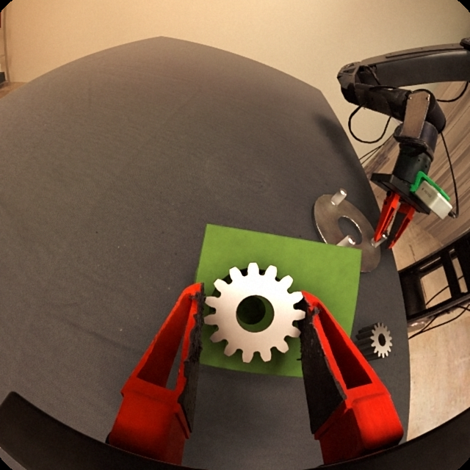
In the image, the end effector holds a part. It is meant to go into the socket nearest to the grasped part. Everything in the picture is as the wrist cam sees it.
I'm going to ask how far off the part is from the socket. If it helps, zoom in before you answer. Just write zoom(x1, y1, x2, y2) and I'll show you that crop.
zoom(120, 210, 290, 380)
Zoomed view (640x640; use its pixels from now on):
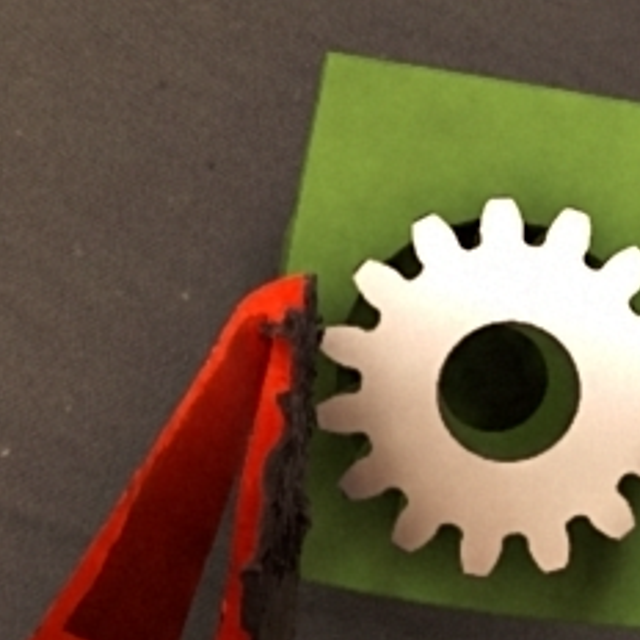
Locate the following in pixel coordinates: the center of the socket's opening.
(492, 374)
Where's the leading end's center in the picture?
(493, 378)
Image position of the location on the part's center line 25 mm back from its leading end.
(508, 391)
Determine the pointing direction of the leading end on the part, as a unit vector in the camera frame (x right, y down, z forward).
[0.01, 0.28, 0.96]
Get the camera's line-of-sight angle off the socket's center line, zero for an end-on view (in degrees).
8 deg
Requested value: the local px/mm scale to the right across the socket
7.2
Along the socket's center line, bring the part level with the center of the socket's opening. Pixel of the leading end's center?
(492, 376)
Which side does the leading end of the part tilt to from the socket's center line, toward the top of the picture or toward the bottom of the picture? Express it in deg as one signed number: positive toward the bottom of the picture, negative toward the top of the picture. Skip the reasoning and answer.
+4
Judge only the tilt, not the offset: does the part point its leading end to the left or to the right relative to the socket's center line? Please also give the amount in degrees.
left, 1 deg
